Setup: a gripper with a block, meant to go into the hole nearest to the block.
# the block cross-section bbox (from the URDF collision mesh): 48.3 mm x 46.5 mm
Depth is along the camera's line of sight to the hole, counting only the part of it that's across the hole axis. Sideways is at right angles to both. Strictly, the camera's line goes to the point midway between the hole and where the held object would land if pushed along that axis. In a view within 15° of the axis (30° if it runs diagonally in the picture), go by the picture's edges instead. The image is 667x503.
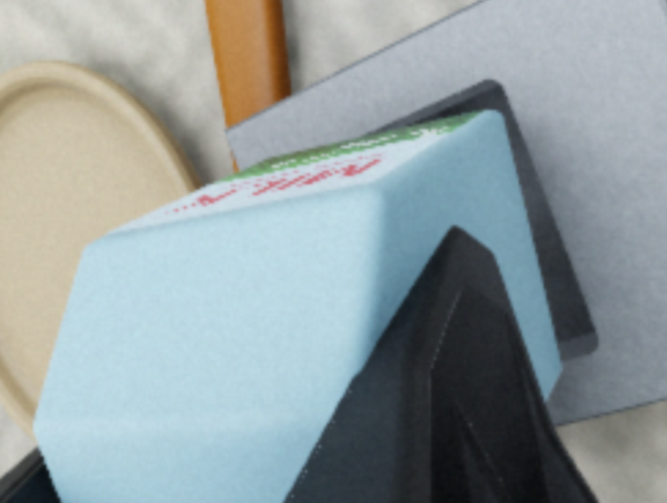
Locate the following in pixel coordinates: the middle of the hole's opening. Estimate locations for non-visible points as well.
(435, 254)
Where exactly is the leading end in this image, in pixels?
(412, 263)
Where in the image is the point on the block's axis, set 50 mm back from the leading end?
(284, 380)
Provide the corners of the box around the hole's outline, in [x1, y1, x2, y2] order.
[288, 74, 602, 408]
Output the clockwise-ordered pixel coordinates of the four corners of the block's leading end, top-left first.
(266, 158), (502, 106), (565, 372), (335, 395)
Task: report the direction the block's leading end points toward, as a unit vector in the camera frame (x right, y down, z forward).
[0.38, -0.23, 0.89]
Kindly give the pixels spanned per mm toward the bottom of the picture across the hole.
5.4
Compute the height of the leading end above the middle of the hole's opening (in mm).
8.3 mm
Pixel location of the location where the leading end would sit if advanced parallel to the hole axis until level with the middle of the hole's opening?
(434, 253)
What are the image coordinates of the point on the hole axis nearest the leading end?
(414, 264)
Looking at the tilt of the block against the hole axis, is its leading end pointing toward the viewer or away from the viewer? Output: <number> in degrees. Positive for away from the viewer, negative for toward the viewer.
6.2
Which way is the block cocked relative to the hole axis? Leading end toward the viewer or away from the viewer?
away
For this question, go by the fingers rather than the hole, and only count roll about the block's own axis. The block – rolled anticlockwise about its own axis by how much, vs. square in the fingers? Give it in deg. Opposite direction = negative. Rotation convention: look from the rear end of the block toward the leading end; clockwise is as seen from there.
-9.8
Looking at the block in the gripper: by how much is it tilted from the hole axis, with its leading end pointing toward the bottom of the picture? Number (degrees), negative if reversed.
-7.9
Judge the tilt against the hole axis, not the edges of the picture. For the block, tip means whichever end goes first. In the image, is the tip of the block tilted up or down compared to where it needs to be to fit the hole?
up
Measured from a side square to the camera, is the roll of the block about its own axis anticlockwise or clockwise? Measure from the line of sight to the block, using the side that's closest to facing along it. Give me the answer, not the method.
clockwise
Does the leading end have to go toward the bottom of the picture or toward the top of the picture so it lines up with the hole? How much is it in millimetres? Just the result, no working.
down, 0.3 mm
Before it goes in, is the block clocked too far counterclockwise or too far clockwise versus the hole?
clockwise
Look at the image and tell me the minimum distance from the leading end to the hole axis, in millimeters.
0.4 mm
